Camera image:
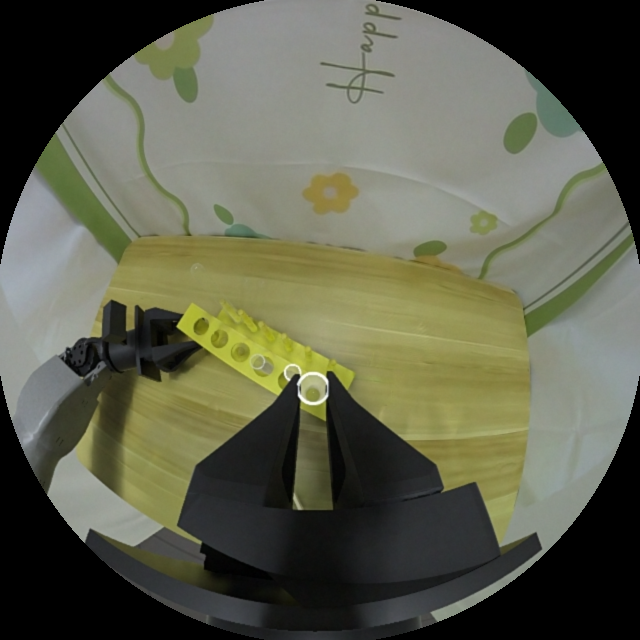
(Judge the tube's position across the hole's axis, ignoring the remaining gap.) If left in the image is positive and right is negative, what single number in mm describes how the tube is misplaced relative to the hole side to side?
+2.4 mm

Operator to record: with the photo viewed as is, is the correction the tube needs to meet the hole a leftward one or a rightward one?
Rightward

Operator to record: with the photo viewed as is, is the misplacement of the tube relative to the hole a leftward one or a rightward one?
Leftward
